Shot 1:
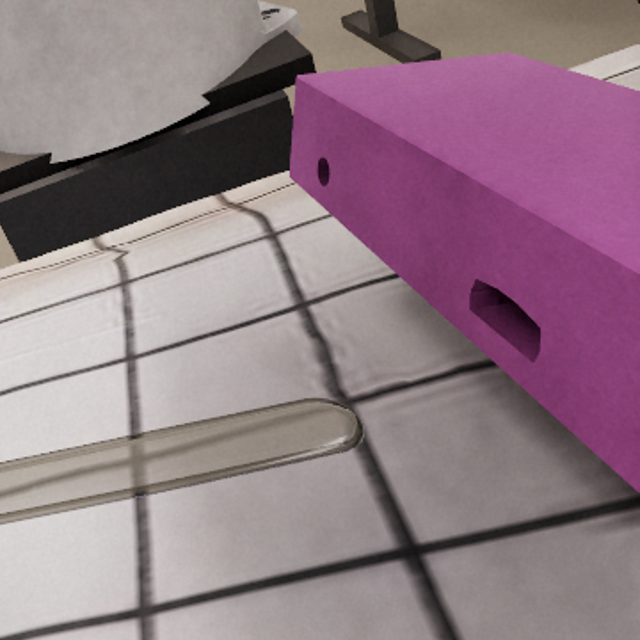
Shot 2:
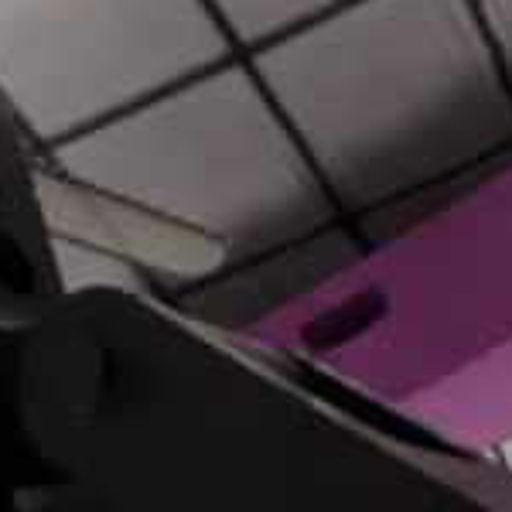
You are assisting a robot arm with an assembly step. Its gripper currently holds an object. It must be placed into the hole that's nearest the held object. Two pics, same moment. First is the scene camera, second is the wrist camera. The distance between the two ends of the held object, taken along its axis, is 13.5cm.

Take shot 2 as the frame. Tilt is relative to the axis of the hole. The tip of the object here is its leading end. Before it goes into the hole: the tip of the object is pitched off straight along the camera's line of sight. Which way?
Toward the lens
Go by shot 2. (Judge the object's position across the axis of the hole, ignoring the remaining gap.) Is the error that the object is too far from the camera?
Yes
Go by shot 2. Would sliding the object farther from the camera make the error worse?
Yes
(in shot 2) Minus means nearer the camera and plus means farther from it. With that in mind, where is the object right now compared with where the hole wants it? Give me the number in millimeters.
+10.3 mm
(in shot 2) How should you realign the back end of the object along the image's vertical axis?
Tilt it up
